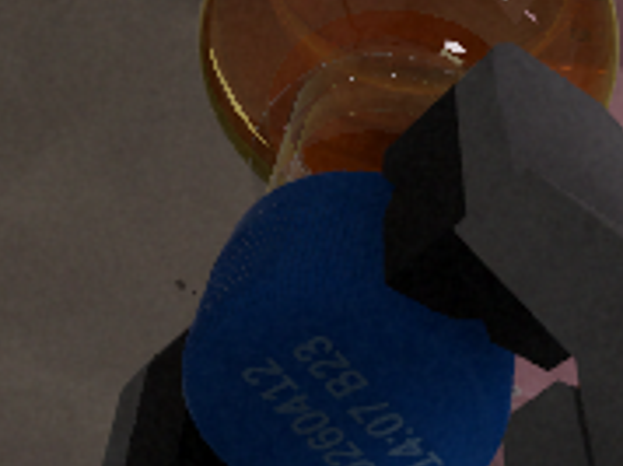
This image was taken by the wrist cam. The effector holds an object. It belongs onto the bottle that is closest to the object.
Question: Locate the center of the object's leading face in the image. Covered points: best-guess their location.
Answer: (369, 287)
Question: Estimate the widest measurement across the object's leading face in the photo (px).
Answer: 295 px
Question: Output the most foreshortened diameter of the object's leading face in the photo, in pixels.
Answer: 224 px
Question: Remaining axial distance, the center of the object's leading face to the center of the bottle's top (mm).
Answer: 16 mm
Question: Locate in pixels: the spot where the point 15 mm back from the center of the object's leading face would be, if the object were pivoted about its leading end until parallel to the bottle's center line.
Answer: (348, 423)
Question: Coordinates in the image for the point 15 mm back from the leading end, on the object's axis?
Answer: (337, 422)
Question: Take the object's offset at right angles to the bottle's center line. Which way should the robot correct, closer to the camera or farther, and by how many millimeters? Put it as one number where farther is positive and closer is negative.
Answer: +2 mm
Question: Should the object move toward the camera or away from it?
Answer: away
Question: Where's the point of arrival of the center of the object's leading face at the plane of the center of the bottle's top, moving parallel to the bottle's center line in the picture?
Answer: (385, 180)
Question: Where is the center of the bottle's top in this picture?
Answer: (385, 195)
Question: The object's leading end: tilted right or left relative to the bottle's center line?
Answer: Right
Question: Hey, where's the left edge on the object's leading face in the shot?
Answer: (225, 259)
